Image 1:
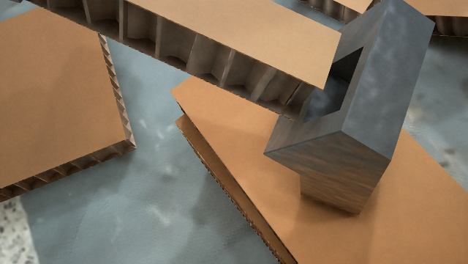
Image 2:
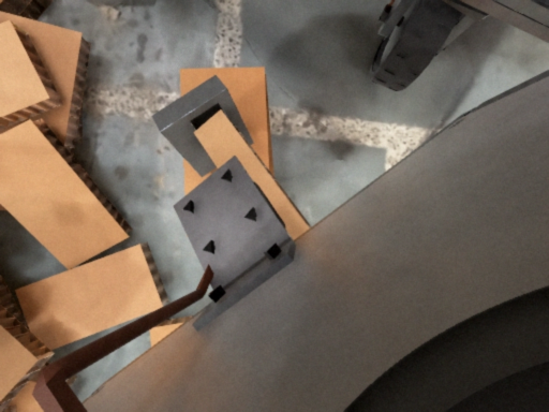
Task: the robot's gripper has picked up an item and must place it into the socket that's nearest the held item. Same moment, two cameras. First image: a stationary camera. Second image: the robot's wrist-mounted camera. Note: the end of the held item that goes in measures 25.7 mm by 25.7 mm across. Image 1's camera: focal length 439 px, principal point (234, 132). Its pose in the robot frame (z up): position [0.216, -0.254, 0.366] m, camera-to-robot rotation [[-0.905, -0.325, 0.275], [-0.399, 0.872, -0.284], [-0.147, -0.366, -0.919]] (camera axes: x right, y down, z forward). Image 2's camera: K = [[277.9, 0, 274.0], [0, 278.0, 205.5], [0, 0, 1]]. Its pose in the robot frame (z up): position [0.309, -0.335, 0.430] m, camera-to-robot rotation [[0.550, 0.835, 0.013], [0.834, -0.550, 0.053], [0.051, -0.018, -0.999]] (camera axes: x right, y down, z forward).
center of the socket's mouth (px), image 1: (331, 87)
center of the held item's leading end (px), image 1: (318, 79)
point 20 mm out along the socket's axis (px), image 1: (286, 59)
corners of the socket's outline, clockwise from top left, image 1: (324, 68), (363, 45), (339, 110), (301, 124)
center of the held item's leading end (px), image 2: (215, 128)
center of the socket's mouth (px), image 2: (212, 124)
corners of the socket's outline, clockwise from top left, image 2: (189, 121), (219, 101), (233, 126), (206, 144)
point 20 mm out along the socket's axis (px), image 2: (223, 139)
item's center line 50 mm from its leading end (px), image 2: (250, 178)
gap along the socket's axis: 5.8 mm
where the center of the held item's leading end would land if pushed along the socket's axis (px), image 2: (212, 124)
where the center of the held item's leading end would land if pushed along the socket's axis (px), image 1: (330, 87)

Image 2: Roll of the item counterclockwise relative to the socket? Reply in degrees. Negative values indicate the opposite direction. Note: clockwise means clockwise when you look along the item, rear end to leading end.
9.7

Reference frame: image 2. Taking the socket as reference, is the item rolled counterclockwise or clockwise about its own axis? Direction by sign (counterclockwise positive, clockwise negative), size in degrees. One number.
9.7

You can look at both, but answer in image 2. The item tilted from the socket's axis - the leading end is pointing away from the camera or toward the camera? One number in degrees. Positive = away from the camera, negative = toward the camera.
-12.0

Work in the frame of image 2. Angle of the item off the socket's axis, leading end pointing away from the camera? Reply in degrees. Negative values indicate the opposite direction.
-12.0

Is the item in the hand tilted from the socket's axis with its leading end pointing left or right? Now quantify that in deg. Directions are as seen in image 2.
left, 0.7°

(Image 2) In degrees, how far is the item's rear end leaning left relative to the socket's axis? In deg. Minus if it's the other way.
-0.7
